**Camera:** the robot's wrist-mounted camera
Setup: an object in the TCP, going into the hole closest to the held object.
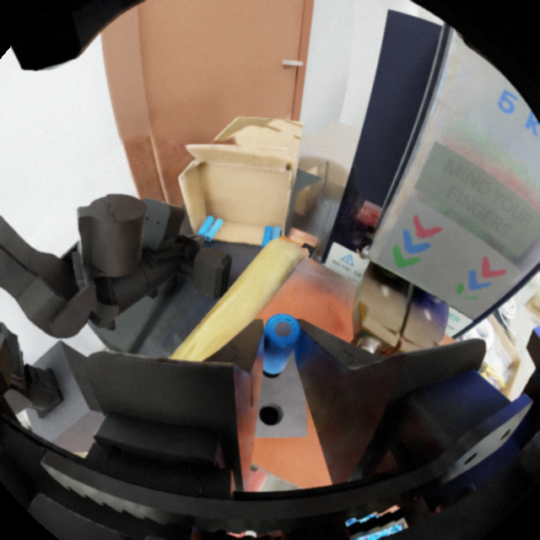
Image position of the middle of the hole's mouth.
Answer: (271,367)

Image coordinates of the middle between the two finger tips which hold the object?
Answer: (275,330)

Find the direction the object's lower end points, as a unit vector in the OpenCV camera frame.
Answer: [-0.06, 0.61, 0.79]

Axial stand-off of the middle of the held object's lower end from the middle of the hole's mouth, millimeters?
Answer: Hard to tell when looking along the axis: probably 12 to 29 mm. A side view would help.

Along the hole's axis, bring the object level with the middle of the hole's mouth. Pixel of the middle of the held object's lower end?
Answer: (270,371)

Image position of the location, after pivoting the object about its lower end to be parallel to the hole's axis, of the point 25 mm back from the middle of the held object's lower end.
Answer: (276,349)

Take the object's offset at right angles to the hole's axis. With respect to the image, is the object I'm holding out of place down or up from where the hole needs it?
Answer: down
